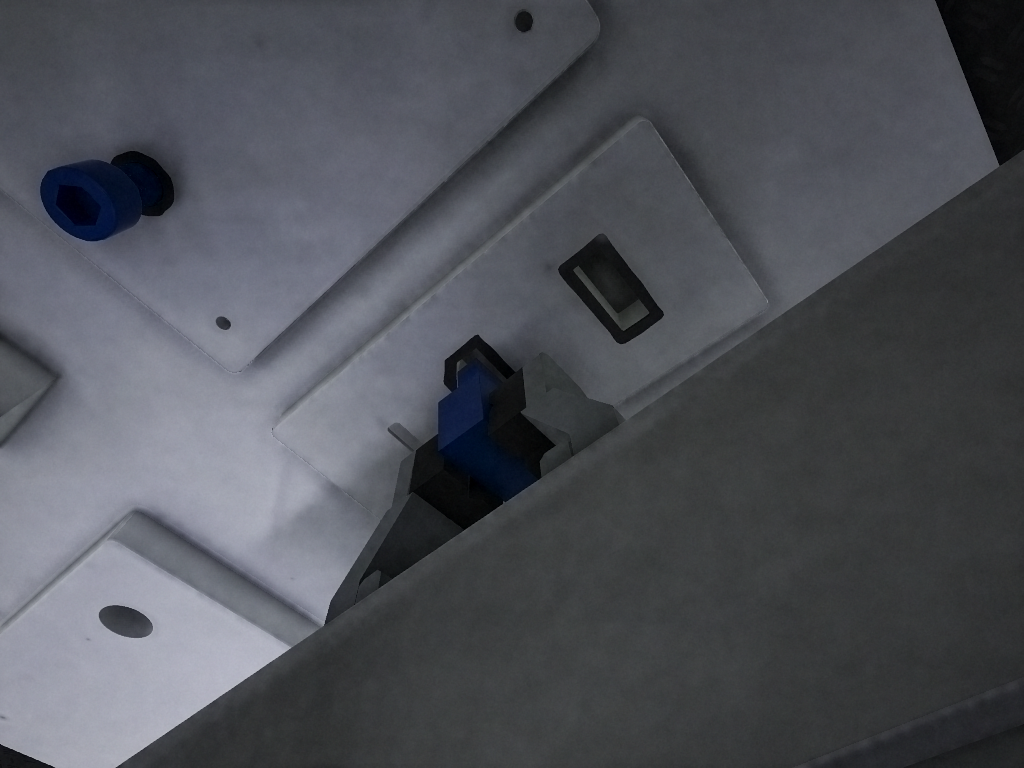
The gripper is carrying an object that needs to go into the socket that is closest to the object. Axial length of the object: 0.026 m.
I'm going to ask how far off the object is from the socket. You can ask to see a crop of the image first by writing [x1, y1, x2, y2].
[390, 310, 570, 490]
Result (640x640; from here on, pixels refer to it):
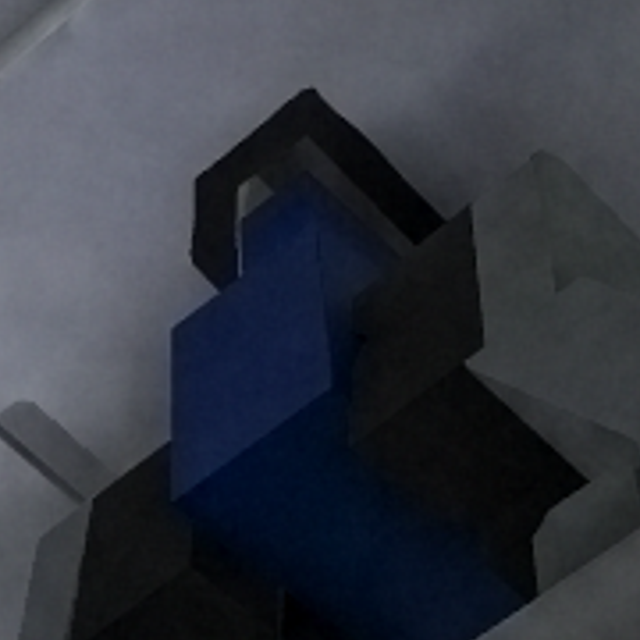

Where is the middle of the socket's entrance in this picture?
(343, 269)

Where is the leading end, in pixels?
(344, 277)

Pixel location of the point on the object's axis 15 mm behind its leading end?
(360, 421)

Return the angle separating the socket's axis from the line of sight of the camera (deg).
32

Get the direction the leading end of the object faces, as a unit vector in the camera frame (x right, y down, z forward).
[-0.11, -0.58, 0.81]

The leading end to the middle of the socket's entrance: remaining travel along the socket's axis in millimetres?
1.6 mm

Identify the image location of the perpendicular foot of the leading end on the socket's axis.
(341, 281)

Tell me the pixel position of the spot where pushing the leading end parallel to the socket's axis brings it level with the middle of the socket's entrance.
(345, 265)

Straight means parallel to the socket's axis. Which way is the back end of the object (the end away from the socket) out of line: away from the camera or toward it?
Away from the camera

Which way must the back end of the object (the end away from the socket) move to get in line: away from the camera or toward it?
Toward it

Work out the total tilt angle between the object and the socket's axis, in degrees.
9
